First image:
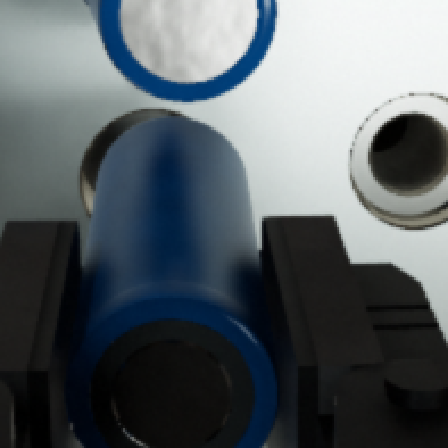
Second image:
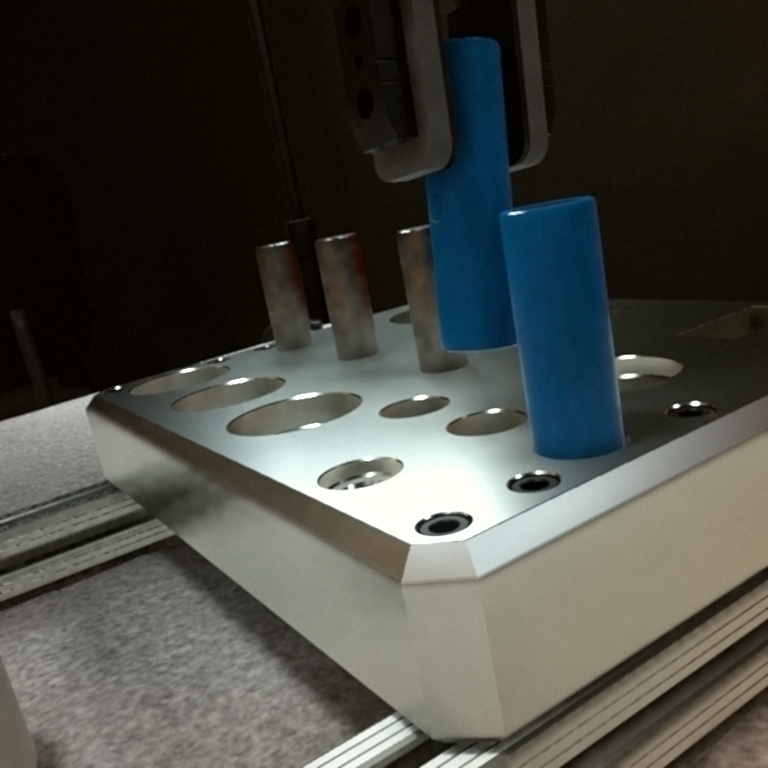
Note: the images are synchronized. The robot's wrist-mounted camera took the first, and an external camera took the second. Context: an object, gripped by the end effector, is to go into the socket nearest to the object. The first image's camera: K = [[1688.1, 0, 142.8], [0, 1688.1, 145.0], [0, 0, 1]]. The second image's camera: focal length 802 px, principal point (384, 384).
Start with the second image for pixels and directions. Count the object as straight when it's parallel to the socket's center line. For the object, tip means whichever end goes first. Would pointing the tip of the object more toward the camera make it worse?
Yes

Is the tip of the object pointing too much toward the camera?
Yes

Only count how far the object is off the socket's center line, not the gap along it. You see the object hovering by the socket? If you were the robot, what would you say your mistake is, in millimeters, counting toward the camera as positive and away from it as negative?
+3.4 mm

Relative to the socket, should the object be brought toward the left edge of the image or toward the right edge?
It should be brought toward the left edge.

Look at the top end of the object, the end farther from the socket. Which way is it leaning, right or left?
Right

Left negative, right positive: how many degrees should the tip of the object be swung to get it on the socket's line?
4°

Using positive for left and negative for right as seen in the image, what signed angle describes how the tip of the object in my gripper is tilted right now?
4°
